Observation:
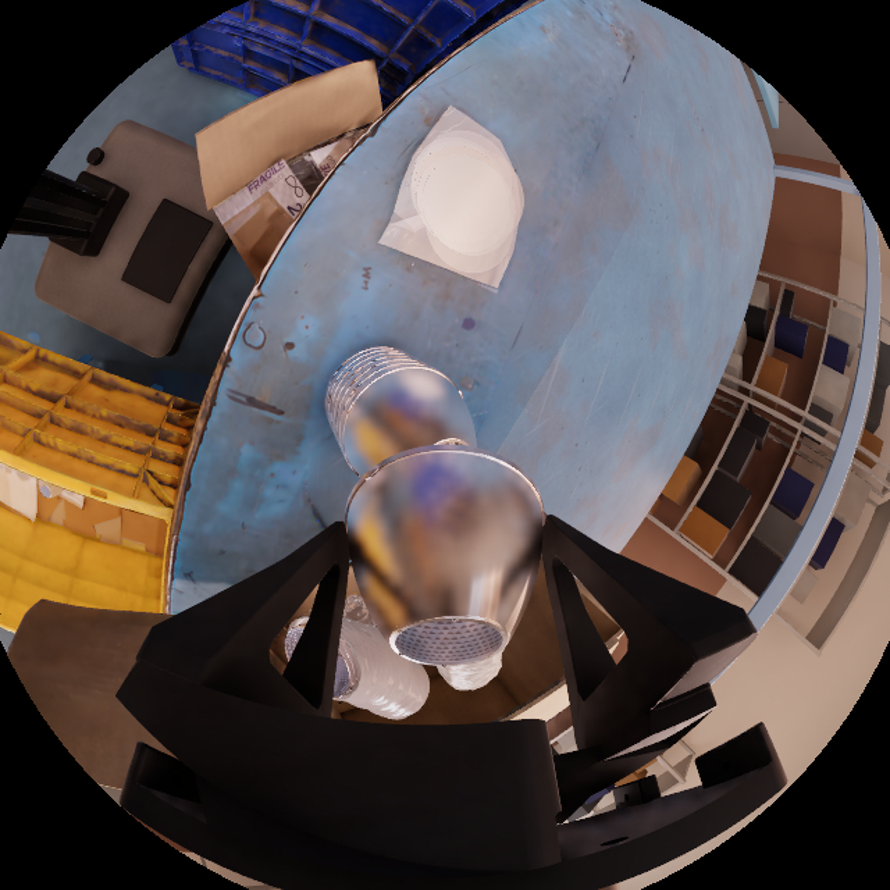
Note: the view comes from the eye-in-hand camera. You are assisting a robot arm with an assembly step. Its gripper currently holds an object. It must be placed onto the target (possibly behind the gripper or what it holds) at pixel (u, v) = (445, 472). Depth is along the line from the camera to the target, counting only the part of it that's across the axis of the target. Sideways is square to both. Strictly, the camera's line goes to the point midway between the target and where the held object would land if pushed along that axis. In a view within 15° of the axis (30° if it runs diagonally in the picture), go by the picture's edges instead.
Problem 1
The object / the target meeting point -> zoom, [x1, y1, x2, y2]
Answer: [290, 360, 650, 720]
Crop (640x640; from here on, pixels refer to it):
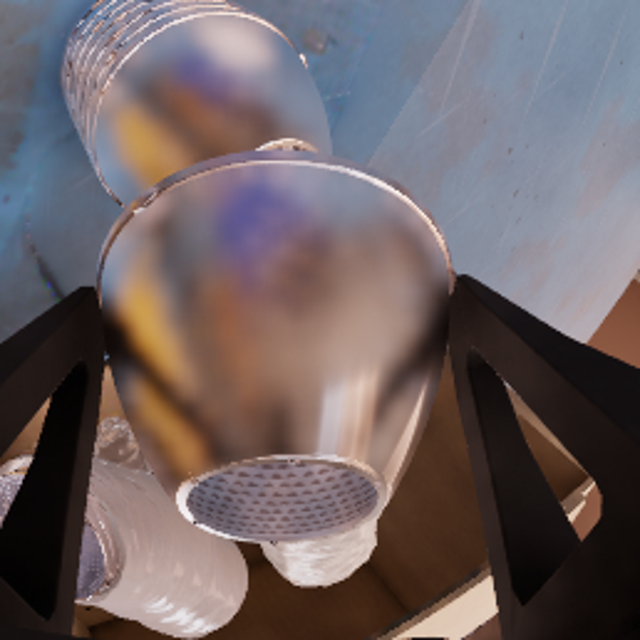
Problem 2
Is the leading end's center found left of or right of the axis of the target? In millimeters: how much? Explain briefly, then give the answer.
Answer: Leading end at (275, 302), target at (275, 199)
Gap along the axis ≈ 28.4 mm
Pushed straight on, it lands at (218, 226)
Its miss has a component of 61.0 px left
Scale that way ≈ 4.22 px/mm
Offset = 61.0 / 4.22 = 14.5 mm
Answer: Left, 14.5 mm
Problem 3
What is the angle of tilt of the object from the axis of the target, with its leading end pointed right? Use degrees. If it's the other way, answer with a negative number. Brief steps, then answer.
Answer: Leading end at (275, 302)
30 mm back along its center line: (279, 427)
If it were straight, that would be at (358, 408)
The difference has a component of 69.5 px left
At about 5.94 px/mm, that's 69.5 / 5.94 = 11.7 mm
Its rear end leans asin(11.7 / 30) = 23° that way, so its leading end points right
Answer: 23
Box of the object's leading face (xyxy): [97, 148, 450, 404]
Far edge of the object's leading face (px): (344, 392)
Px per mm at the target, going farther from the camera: 3.0
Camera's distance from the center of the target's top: 14.3 cm
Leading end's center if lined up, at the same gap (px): (339, 268)
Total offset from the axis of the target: 15.3 mm
